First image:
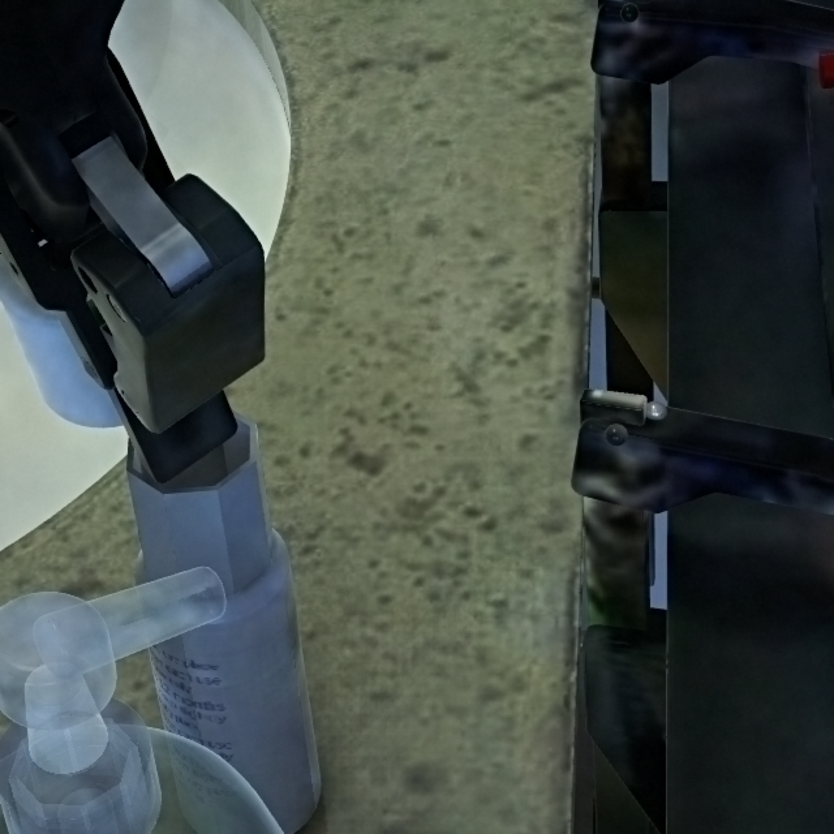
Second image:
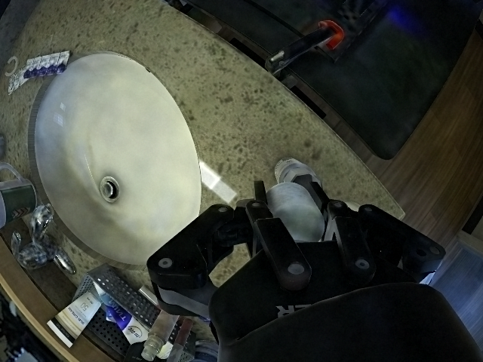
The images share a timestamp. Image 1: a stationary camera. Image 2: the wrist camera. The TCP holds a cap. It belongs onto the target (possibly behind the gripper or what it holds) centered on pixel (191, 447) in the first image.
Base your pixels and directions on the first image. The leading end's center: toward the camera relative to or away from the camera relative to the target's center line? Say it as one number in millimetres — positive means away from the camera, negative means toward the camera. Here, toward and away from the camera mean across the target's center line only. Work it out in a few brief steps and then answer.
The first image: leading end at [116, 368], target at [191, 447]
The second image: leading end at [286, 203], target at [305, 190]
Let g be the gap along the axis, d the offset away from the first image's camera, and s the offset to the right in the first image
s ≈ -12.8 mm
In the first image it looks 19.4 mm out along the axis: 0.74 g + 0.67 d + 0.01 s = 19.4
In the second image it looks -1.7 mm out along the axis: 0.28 g - 0.89 d - 0.35 s = -1.7
Solving: g = 15.6 mm, d = 11.9 mm
=> 11.9
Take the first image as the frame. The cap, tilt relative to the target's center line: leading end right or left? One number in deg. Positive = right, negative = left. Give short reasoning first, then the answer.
Leading end at [116, 368]
20 mm back along its center line: [92, 307]
If it were straight, that would be at [102, 296]
The difference has a component of 12.2 px left
At about 4.81 px/mm, that's 12.2 / 4.81 = 2.5 mm
Its tail end leans asin(2.5 / 20) = 7° that way, so its leading end points right
=> 7
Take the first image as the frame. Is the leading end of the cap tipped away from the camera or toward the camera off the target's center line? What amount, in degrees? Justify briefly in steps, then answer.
Leading end at [116, 368]
20 mm back along its center line: [92, 307]
If it were straight, that would be at [102, 296]
The difference has a component of 7.6 px toward the camera
At about 3.0 px/mm, that's 7.6 / 3.0 = 2.5 mm
Its tail end leans asin(2.5 / 20) = 7° that way, so its leading end points away from the camera
=> 7° away
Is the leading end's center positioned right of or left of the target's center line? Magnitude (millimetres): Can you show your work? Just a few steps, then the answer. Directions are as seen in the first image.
Leading end at [116, 368], target at [191, 447]
Gap along the axis ≈ 15.7 mm
Pushed straight on, it lands at [127, 421]
Its miss has a component of 59.3 px left
Scale that way ≈ 4.62 px/mm
Offset = 59.3 / 4.62 = 12.8 mm
=> 12.8 mm left
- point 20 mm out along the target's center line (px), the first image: [180, 378]
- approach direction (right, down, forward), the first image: [0.06, 0.74, 0.67]
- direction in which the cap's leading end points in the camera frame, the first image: [0.16, 0.62, 0.77]
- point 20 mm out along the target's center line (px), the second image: [310, 196]
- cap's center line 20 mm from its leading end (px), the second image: [291, 217]
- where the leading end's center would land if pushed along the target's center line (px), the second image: [284, 198]
